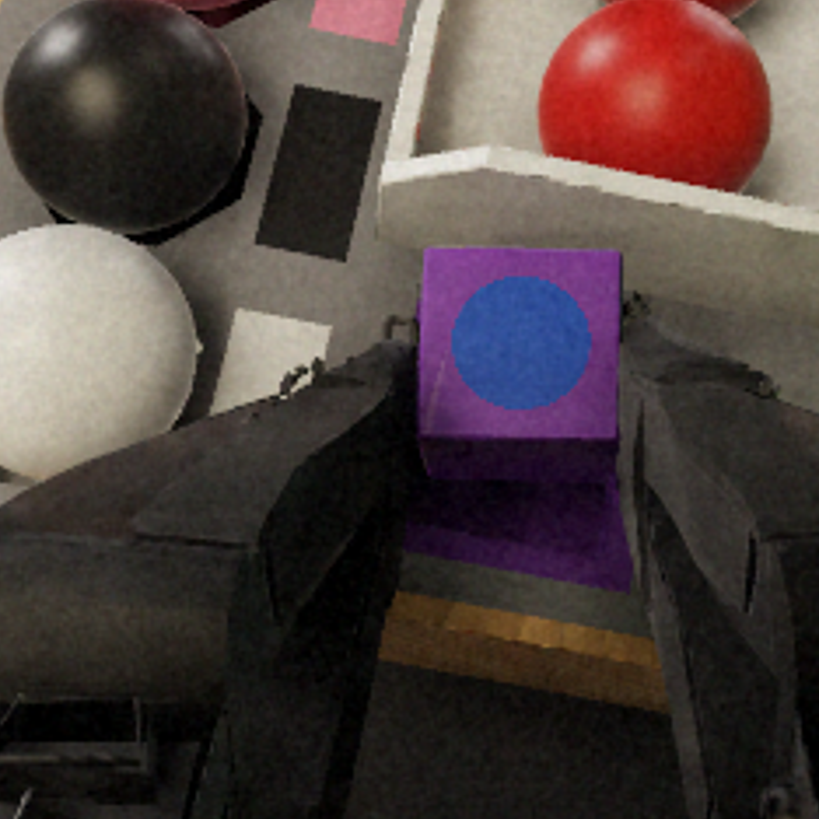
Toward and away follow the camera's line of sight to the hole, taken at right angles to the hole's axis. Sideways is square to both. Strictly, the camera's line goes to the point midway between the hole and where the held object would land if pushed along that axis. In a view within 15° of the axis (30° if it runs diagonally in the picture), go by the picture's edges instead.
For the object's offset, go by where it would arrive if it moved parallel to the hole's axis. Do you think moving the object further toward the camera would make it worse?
No
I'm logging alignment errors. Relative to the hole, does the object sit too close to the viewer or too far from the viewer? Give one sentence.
It sits too far from the viewer.
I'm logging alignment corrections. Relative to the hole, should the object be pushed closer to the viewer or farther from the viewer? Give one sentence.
It should be pushed closer to the viewer.
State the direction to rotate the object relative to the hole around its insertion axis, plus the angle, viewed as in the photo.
clockwise, 9°
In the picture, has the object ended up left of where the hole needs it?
Yes
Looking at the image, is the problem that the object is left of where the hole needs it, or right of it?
It's left of it.
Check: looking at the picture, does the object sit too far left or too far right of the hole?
Too far left
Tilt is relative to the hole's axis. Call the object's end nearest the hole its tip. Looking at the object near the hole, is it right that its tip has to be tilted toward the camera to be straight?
Yes
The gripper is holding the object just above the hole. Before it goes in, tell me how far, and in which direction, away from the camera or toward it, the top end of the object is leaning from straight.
6 degrees, toward the camera
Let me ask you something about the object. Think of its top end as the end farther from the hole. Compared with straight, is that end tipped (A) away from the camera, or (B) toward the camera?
B
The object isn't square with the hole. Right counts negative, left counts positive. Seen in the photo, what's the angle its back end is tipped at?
6°
